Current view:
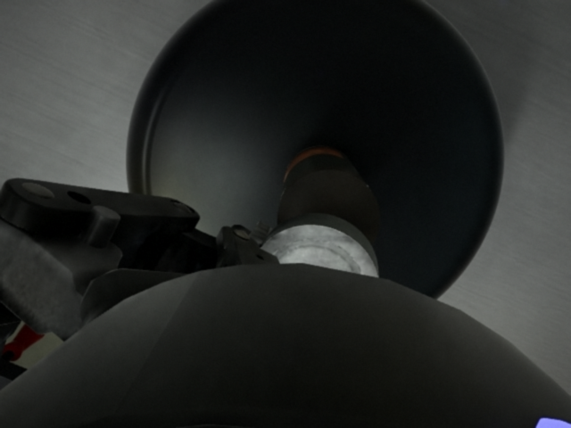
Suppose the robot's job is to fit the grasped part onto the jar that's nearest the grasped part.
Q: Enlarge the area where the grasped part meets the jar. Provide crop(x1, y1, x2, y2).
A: crop(170, 100, 450, 380)
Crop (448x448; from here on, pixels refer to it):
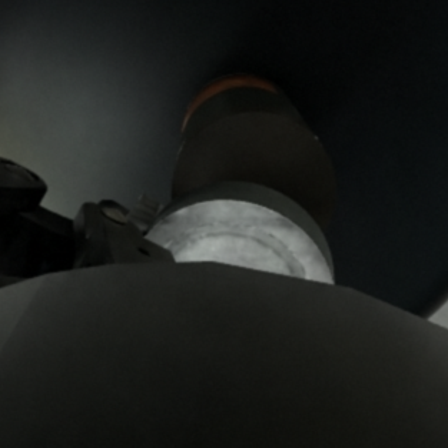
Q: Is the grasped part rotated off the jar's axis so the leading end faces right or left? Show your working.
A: Leading end at (233, 274)
10 mm back along its center line: (228, 295)
If it were straight, that would be at (234, 293)
The difference has a component of 5.9 px left
At about 5.17 px/mm, that's 5.9 / 5.17 = 1.1 mm
Its tail end leans asin(1.1 / 10) = 6° that way, so its leading end points right
Final answer: Right
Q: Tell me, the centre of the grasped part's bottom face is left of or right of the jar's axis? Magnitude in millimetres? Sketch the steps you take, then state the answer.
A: Leading end at (233, 274), jar at (253, 193)
Gap along the axis ≈ 31.5 mm
Pushed straight on, it lands at (231, 227)
Its miss has a component of 26.2 px left
Scale that way ≈ 4.09 px/mm
Offset = 26.2 / 4.09 = 6.4 mm
Final answer: Left, 6.4 mm
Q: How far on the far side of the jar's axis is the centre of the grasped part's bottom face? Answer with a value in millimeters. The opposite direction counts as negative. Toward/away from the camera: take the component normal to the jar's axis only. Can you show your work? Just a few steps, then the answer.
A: Leading end at (233, 274), jar at (253, 193)
Gap along the axis ≈ 31.5 mm
Pushed straight on, it lands at (231, 227)
Its miss has a component of 31.5 px away from the camera
Scale that way ≈ 3.9 px/mm
Offset = 31.5 / 3.9 = 8.1 mm
Final answer: +8.1
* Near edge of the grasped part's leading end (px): (222, 181)
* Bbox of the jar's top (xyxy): [171, 111, 337, 271]
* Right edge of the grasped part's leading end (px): (333, 269)
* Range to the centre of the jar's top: 18.5 cm
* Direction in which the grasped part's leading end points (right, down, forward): [0.15, -0.28, 0.95]
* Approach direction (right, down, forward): [0.04, -0.25, 0.97]
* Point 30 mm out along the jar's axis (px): (260, 232)
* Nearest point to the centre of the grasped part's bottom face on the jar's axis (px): (260, 234)
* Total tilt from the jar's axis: 7°
